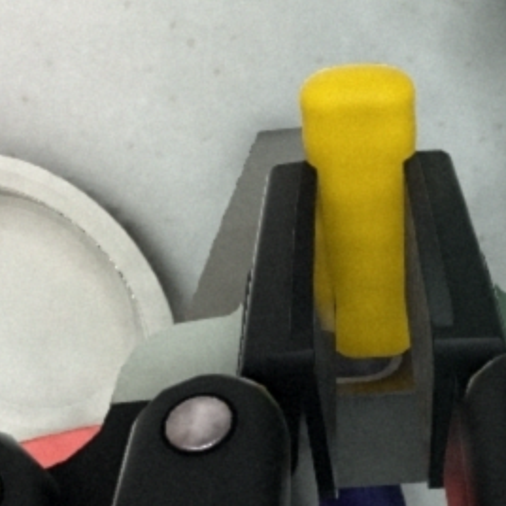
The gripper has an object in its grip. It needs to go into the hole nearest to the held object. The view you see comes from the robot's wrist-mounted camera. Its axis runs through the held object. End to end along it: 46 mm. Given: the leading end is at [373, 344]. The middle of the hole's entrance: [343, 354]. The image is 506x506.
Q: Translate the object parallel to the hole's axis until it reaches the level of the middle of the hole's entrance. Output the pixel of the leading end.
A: [374, 350]
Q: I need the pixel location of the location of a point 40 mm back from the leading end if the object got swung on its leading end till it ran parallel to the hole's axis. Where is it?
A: [354, 98]
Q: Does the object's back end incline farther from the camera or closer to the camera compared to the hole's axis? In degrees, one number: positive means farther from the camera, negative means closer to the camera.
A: -8
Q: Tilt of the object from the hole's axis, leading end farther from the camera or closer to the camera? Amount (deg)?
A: Farther, 8°
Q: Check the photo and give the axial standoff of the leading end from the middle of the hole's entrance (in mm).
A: 1.2 mm
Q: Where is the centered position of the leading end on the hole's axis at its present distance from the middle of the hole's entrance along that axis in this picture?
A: [343, 348]
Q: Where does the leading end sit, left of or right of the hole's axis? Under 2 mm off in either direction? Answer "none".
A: Right
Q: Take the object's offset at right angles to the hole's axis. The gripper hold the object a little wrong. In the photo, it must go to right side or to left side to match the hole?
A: Left side
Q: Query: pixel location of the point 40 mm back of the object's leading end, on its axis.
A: [359, 112]
